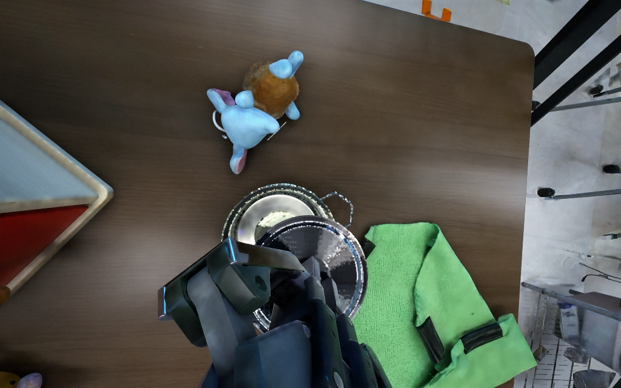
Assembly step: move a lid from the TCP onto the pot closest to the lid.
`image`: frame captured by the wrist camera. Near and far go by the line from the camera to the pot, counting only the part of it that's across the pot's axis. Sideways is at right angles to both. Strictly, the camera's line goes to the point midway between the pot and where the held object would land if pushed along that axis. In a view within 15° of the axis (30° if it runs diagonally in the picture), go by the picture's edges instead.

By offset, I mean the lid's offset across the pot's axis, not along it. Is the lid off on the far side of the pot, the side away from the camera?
Yes
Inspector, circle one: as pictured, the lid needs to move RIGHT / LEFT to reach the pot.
Left
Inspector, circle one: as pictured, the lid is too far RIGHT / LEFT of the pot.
Right
